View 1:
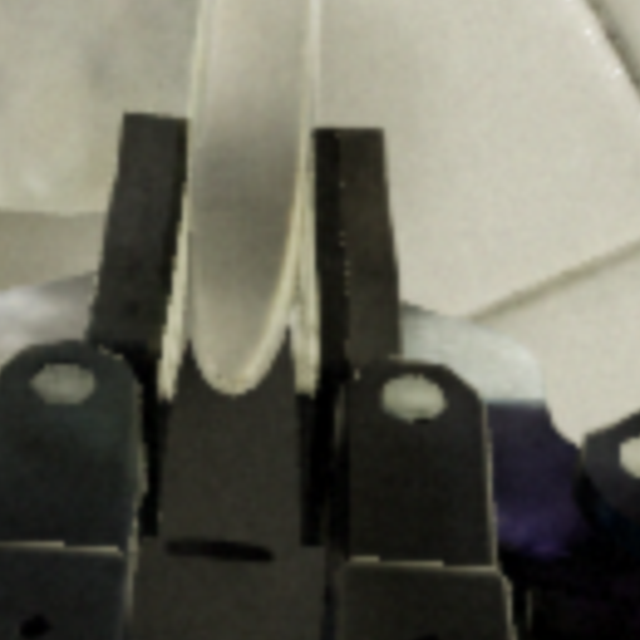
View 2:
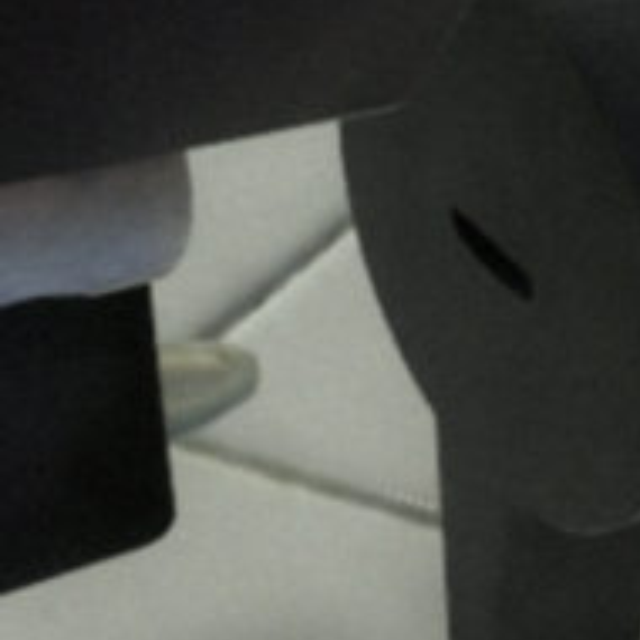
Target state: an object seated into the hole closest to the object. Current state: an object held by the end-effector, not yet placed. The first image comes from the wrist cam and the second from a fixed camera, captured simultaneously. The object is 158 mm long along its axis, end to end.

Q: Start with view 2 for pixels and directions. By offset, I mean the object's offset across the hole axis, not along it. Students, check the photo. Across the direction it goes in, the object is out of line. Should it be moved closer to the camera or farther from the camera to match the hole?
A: Closer
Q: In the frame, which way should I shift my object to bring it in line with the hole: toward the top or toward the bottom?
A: top
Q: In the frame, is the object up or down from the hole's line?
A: It's down from the line in the frame.
